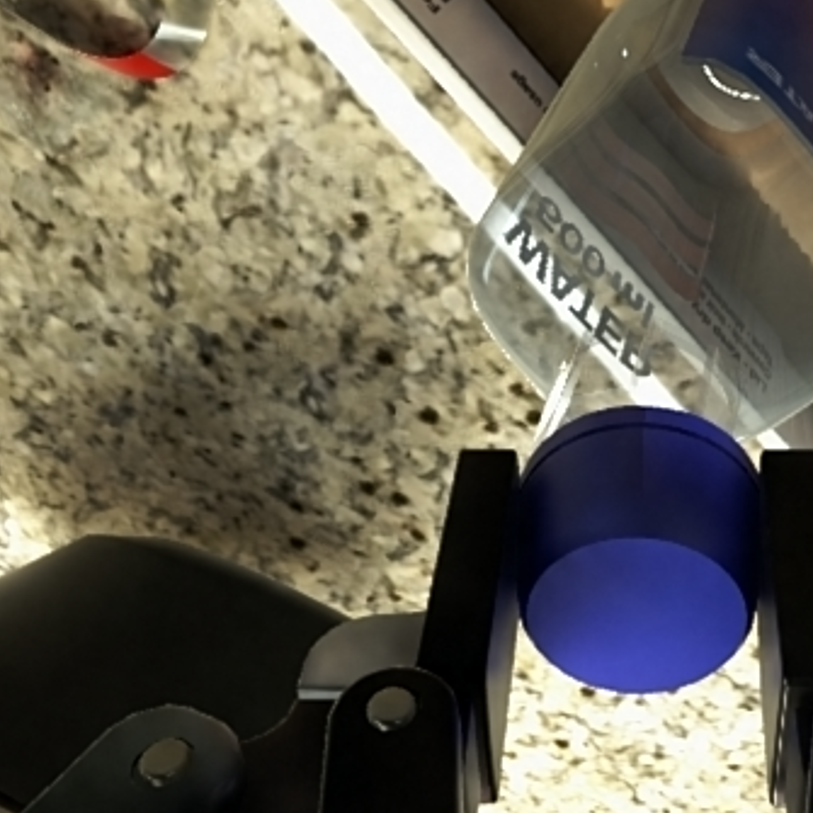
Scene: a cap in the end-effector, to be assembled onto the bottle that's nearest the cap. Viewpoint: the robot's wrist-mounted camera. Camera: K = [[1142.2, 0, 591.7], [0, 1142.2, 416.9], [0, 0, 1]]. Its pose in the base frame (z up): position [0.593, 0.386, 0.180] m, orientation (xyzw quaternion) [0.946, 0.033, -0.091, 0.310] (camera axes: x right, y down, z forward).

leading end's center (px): (639, 500)
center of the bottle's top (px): (626, 466)
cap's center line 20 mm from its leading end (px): (635, 611)
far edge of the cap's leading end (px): (616, 588)
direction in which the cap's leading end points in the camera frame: [0.06, -0.58, 0.81]
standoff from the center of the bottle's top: 4.3 mm
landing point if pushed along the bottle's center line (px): (644, 480)

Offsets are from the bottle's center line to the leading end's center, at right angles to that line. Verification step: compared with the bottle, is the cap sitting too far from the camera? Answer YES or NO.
YES

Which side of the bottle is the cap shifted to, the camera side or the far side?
The far side, 1.4 mm.

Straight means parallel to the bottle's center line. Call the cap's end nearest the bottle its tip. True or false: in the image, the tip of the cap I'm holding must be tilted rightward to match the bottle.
True

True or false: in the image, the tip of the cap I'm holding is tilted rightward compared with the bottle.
False

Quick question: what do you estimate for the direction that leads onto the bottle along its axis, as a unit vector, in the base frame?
[0.00, 0.00, -1.00]

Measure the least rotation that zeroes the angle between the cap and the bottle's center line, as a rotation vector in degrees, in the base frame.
[1, -8, 0]

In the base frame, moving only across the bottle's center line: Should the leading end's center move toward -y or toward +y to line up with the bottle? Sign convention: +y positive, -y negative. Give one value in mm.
1.8

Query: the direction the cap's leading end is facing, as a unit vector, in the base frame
[-0.13, -0.02, -0.99]

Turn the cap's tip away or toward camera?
toward

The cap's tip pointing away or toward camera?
away

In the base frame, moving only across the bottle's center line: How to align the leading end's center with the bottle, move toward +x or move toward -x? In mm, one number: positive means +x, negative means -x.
-2.5
